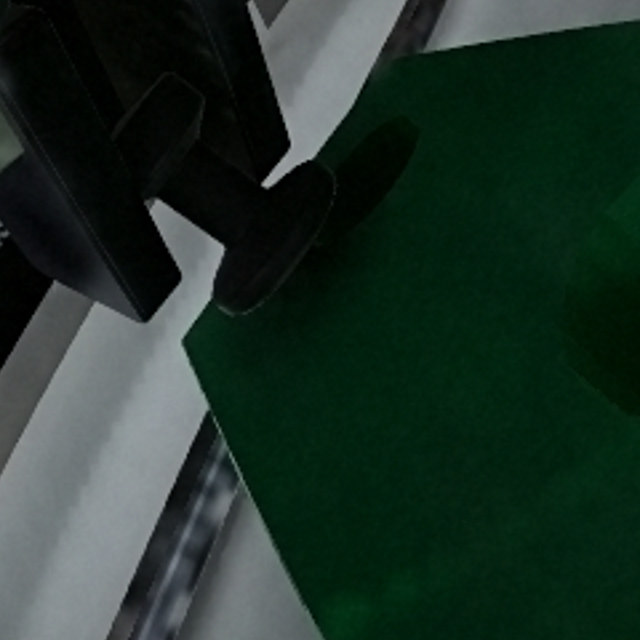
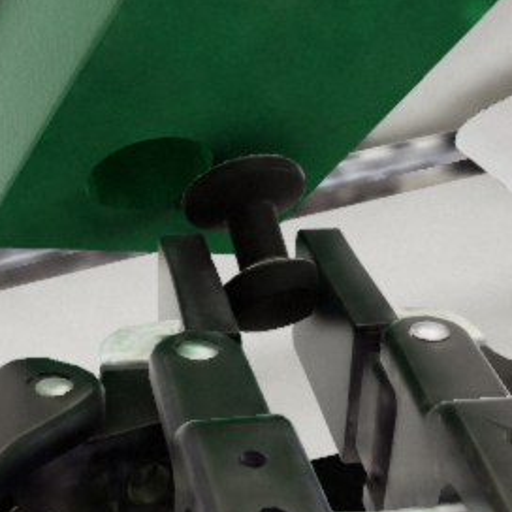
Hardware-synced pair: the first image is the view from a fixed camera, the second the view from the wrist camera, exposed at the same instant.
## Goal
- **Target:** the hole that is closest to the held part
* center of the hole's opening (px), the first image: [361, 178]
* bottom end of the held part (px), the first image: [283, 244]
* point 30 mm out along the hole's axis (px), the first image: [169, 23]
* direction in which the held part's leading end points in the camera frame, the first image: [0.75, 0.56, 0.35]
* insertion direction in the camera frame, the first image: [0.72, 0.57, 0.39]
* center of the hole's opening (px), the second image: [149, 175]
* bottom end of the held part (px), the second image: [241, 185]
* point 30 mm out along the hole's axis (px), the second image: [196, 346]
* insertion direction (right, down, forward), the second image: [-0.18, -0.89, 0.41]
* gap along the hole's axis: 0.0049 m
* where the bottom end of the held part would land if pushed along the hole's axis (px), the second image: [233, 160]
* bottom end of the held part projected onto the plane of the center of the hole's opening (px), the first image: [315, 268]

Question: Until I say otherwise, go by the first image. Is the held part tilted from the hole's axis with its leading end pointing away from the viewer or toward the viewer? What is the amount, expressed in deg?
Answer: toward, 2°

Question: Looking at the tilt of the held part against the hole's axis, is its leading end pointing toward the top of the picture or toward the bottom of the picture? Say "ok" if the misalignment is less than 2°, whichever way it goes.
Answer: ok

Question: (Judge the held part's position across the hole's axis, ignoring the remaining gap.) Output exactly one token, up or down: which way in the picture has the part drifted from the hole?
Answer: down

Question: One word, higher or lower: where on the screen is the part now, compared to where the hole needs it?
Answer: lower

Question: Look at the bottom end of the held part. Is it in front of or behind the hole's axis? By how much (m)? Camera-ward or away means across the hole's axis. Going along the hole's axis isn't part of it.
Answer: in front, 0.0068 m

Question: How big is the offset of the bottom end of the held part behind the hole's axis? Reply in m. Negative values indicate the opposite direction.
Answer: -0.0068
